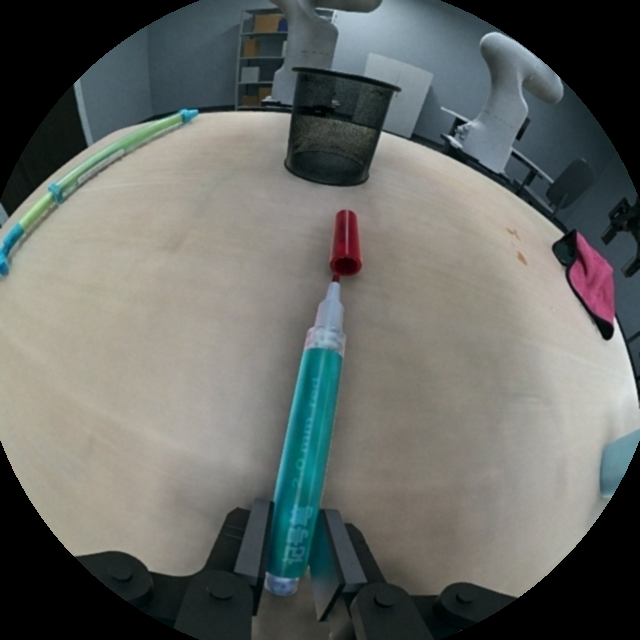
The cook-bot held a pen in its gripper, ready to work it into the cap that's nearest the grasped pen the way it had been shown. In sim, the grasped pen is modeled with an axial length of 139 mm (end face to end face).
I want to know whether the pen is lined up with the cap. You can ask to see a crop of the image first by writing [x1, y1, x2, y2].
[290, 230, 390, 330]
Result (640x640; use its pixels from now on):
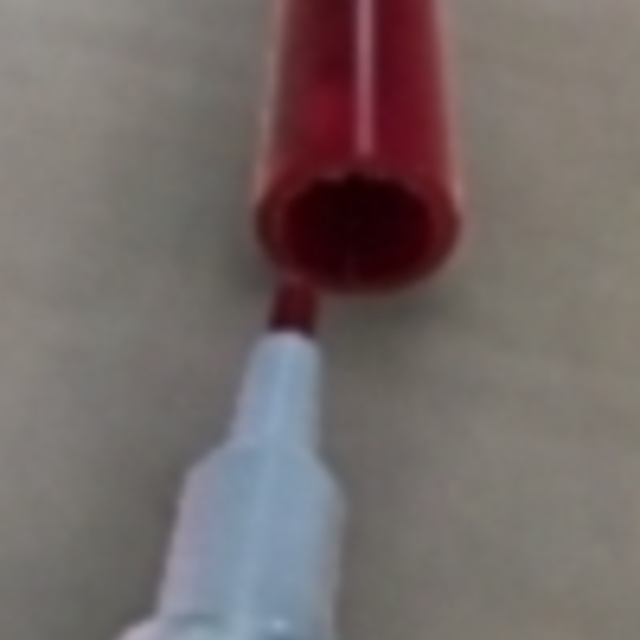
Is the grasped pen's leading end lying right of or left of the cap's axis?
left
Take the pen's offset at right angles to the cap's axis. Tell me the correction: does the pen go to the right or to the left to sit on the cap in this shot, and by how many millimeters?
To the right, 4 millimeters
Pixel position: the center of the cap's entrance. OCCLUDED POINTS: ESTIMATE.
[357, 230]
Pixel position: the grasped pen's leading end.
[298, 286]
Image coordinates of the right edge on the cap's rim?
[434, 233]
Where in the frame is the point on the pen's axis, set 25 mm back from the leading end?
[255, 555]
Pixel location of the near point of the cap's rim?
[359, 175]
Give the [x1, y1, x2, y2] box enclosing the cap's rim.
[279, 175, 434, 281]
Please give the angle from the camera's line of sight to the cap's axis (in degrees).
46°
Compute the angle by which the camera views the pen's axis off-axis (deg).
47°
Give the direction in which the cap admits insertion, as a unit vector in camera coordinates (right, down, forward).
[0.08, -0.86, 0.50]
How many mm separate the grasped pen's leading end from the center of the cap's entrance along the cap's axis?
7 mm
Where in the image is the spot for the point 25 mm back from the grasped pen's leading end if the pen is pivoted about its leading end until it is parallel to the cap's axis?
[284, 563]
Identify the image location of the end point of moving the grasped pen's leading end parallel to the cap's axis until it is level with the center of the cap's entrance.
[301, 222]
